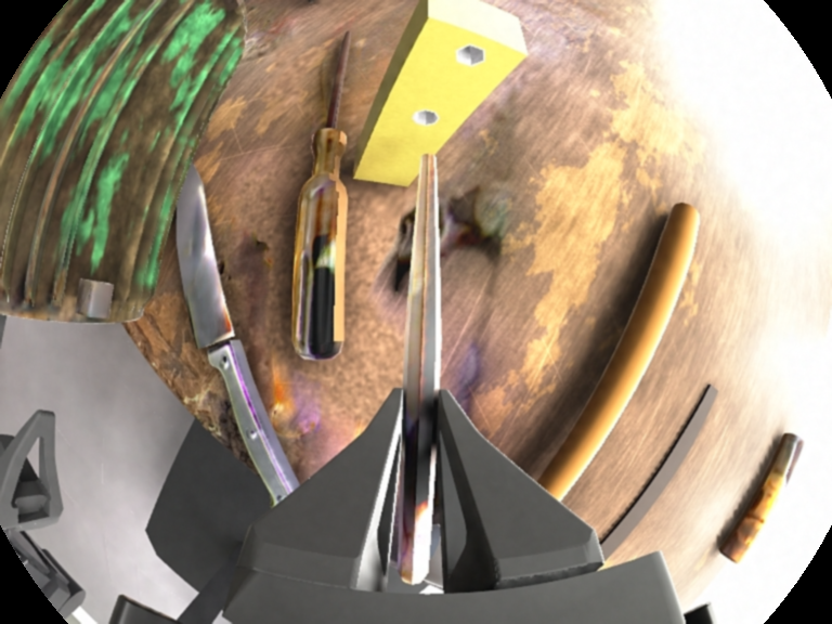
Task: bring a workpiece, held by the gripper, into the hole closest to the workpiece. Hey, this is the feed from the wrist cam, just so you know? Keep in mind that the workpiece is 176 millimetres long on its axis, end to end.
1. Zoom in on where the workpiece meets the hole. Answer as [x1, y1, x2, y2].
[340, 90, 510, 260]
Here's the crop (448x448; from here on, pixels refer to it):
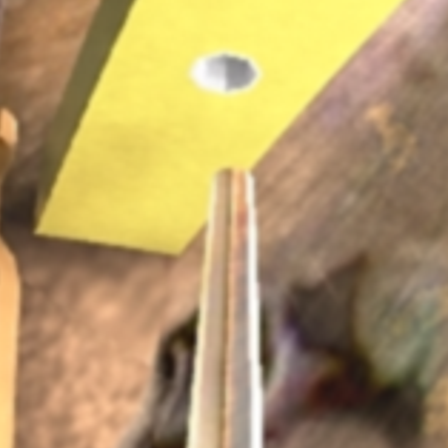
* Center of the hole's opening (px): [225, 73]
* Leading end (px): [232, 177]
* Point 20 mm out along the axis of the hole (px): [222, 178]
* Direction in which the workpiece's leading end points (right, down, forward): [0.04, -1.00, 0.05]
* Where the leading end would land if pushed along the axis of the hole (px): [234, 83]
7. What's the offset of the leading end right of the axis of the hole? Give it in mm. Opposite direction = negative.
2
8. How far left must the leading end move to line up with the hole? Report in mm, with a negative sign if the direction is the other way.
2
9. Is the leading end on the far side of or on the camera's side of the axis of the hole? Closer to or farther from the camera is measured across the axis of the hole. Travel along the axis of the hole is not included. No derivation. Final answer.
Far side
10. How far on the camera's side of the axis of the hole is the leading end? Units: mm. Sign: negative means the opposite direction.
-3
